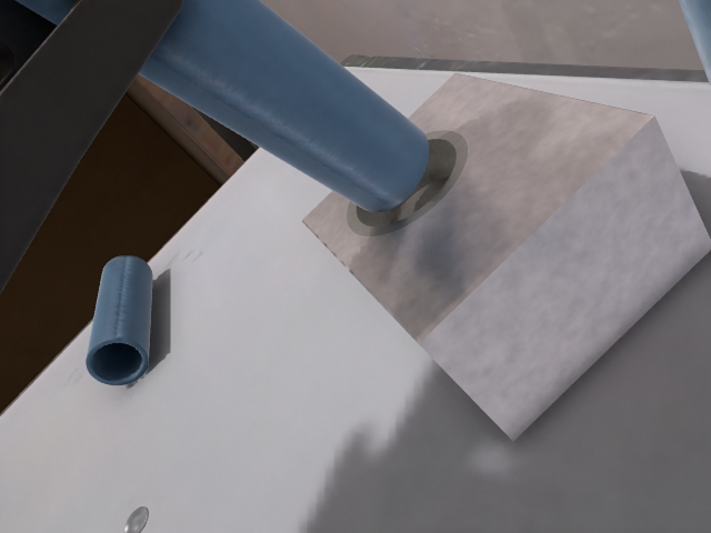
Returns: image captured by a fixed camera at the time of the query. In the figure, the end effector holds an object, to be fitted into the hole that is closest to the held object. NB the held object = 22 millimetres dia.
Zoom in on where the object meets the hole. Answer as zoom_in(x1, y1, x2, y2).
zoom_in(140, 0, 540, 400)
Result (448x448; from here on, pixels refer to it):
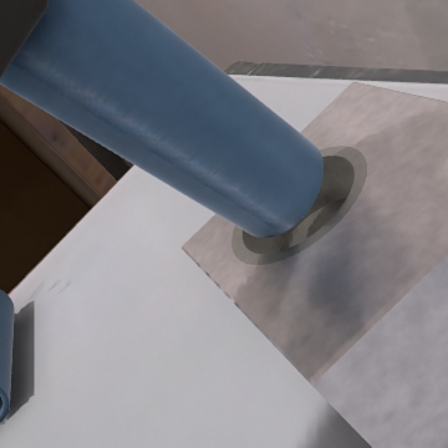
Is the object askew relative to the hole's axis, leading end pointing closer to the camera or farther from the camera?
Farther
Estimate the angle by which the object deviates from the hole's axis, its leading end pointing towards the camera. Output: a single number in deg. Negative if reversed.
-14
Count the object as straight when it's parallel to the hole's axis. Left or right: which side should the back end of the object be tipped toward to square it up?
Right
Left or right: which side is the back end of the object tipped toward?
Left
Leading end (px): [280, 188]
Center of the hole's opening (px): [296, 203]
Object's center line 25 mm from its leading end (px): [192, 127]
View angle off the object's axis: 50°
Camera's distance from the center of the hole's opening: 14.6 cm
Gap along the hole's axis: 5.4 mm
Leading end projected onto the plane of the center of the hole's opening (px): [294, 206]
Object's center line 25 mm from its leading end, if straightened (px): [204, 93]
